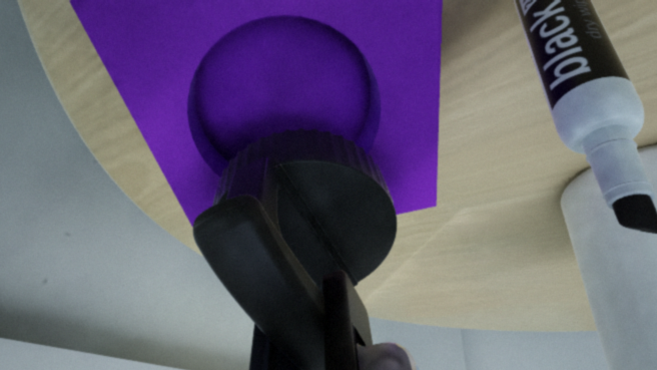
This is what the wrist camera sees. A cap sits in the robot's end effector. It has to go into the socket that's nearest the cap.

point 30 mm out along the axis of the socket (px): [289, 163]
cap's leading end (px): [301, 205]
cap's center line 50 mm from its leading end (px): [309, 307]

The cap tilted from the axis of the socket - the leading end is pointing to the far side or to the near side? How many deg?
near side, 1 degree

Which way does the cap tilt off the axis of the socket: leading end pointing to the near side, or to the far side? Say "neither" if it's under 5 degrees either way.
neither
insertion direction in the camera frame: [-0.07, -0.62, 0.78]
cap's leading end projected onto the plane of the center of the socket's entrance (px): [299, 192]
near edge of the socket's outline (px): [273, 14]
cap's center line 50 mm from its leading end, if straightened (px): [313, 304]
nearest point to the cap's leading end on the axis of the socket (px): [287, 133]
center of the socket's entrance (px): [286, 123]

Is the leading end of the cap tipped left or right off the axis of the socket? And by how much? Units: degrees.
right, 1 degree

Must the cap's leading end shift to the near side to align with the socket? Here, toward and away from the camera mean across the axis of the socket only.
yes

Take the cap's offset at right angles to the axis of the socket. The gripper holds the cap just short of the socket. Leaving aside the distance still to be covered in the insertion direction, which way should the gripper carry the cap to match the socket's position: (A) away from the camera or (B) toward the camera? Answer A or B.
B
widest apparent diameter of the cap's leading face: 170 px
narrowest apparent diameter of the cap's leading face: 134 px
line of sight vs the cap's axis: 38 degrees
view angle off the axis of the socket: 24 degrees
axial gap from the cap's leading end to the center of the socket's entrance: 9.2 mm
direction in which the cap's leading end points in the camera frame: [-0.05, -0.64, 0.77]
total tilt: 2 degrees
